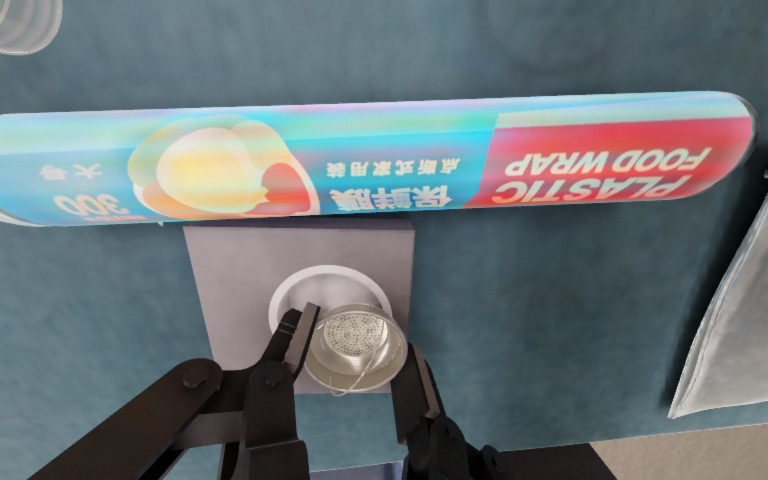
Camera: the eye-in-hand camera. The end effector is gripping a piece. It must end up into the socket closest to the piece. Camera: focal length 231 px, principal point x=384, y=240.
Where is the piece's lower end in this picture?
x=356, y=332
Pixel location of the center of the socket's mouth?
x=331, y=321
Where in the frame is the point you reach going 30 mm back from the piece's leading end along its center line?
x=354, y=383
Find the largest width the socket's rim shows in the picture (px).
107 px
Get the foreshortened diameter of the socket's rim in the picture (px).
90 px
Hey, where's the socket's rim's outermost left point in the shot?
x=277, y=312
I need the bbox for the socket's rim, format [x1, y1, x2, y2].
[277, 273, 384, 363]
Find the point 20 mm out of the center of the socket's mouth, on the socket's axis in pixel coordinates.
x=323, y=349
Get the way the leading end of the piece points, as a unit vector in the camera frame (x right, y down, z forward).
[-0.08, -0.35, 0.93]
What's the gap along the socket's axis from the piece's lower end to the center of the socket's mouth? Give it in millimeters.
1.4 mm
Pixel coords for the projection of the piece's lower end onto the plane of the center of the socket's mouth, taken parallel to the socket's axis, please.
x=356, y=330
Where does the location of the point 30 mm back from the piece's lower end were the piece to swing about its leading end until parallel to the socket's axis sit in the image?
x=350, y=380
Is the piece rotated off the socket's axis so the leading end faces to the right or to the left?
left
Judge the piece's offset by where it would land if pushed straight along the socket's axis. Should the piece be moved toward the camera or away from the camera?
toward the camera
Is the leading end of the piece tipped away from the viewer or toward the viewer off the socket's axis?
toward
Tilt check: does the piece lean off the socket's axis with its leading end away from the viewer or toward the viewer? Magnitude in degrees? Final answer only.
toward, 2°
